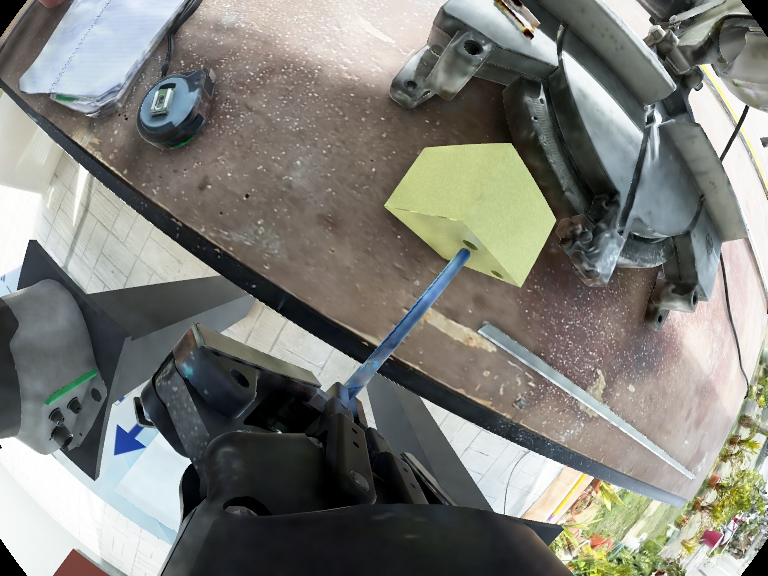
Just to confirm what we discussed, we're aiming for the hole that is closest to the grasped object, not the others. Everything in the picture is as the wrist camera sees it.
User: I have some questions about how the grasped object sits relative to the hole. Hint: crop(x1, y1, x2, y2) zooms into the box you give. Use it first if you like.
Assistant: crop(410, 210, 510, 310)
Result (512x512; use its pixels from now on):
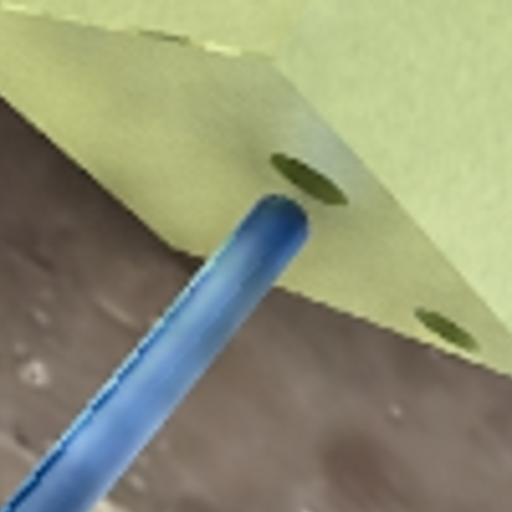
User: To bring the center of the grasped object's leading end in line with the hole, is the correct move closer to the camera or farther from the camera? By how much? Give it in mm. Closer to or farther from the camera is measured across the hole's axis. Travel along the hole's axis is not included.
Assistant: Can't tell exactly from this view: probably between 12.0 mm closer and 1.0 mm closer. I'd look again from closer, or from another side.
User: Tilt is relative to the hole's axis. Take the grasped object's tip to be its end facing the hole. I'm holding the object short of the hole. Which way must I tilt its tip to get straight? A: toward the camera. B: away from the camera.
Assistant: A
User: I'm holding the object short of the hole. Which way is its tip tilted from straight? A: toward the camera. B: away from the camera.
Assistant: B
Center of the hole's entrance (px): (308, 180)
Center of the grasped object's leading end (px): (289, 212)
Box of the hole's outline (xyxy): [269, 153, 347, 206]
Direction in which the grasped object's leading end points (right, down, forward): [0.64, -0.70, 0.32]
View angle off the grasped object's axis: 56 deg
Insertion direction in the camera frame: [0.54, -0.84, 0.01]
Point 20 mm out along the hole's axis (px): (224, 316)
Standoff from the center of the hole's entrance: 3.2 mm
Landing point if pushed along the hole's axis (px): (301, 191)
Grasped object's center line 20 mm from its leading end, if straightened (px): (207, 345)
